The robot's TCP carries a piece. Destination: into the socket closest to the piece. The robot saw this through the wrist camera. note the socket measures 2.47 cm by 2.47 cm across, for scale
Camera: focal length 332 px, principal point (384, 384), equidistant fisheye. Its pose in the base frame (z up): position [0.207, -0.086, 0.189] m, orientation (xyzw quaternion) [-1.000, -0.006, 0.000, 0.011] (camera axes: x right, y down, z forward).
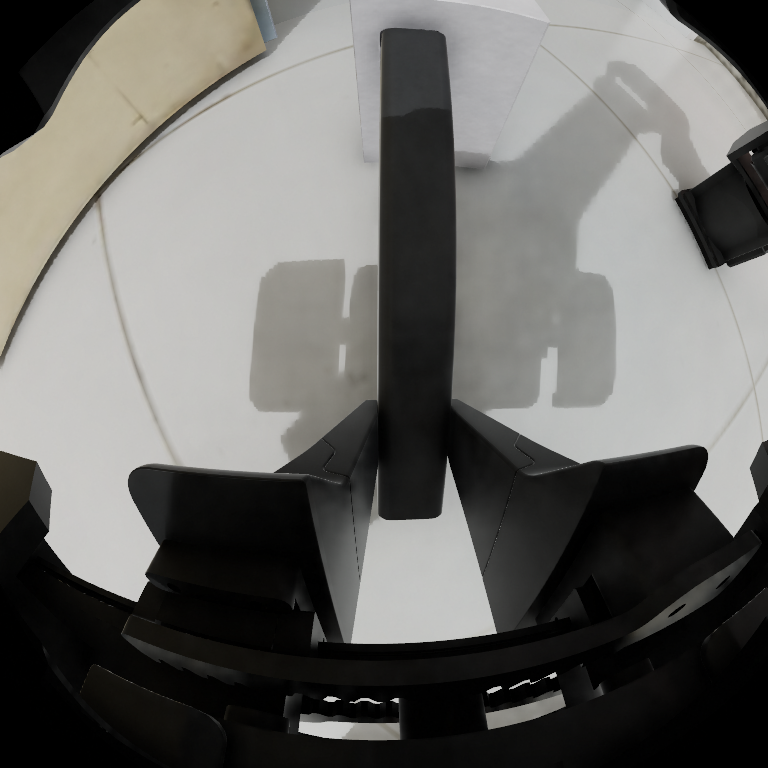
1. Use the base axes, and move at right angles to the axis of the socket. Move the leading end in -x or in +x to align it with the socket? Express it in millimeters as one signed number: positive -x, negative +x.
-0.1
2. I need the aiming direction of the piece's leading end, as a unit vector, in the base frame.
[0.00, 0.97, 0.26]
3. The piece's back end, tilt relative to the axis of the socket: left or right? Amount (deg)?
left, 2°
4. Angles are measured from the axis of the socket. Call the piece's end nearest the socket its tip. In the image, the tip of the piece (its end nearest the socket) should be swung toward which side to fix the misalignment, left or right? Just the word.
left
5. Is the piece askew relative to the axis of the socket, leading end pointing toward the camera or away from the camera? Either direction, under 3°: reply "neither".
toward
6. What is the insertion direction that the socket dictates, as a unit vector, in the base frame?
[0.00, 1.00, 0.00]
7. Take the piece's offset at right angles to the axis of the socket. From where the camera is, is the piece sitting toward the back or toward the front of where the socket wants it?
front
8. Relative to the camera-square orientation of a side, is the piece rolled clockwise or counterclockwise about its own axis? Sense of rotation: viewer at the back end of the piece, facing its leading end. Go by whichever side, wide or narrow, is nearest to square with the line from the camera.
clockwise
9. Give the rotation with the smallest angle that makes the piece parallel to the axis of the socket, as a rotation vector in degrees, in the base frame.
[-15, 0, 0]
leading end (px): (411, 47)
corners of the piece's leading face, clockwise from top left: (382, 26), (447, 31), (436, 66), (380, 62)
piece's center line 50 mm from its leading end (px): (414, 151)
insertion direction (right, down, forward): [0.01, -1.00, 0.02]
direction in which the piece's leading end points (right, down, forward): [0.01, -0.97, -0.23]
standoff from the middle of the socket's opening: 4.6 mm
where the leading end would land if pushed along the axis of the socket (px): (411, 42)
